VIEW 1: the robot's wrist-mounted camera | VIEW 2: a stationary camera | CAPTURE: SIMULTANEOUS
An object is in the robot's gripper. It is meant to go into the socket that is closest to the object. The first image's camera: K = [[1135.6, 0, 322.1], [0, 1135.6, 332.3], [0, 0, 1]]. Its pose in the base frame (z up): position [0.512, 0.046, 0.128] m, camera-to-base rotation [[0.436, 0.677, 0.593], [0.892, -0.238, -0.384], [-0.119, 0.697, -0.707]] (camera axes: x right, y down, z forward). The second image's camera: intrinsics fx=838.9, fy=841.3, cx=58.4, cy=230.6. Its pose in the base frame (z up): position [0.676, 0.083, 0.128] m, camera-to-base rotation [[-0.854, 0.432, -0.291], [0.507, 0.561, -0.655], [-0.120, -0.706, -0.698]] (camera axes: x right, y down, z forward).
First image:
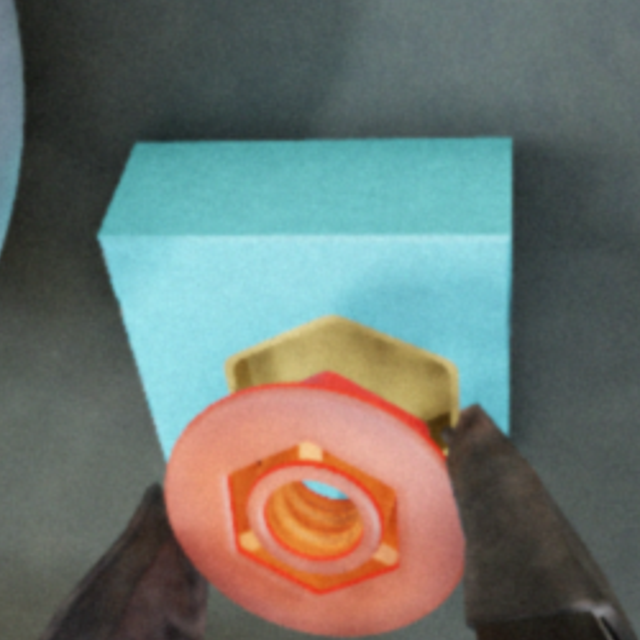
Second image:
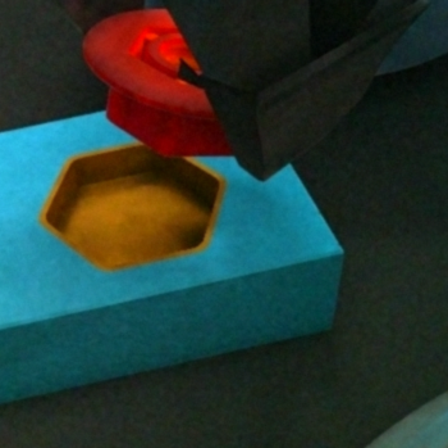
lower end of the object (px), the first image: (335, 460)
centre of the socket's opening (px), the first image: (344, 406)
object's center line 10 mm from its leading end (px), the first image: (317, 510)
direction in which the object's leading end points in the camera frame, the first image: [0.22, -0.50, 0.84]
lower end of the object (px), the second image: (182, 119)
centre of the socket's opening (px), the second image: (132, 200)
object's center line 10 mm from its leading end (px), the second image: (194, 66)
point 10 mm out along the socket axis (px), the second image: (129, 158)
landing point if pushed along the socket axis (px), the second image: (183, 195)
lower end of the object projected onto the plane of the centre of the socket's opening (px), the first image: (349, 361)

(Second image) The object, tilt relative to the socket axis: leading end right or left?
left

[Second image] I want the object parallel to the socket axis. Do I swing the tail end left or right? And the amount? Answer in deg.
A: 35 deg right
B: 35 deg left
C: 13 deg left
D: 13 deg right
C

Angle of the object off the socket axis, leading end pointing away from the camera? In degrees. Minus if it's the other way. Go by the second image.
-8
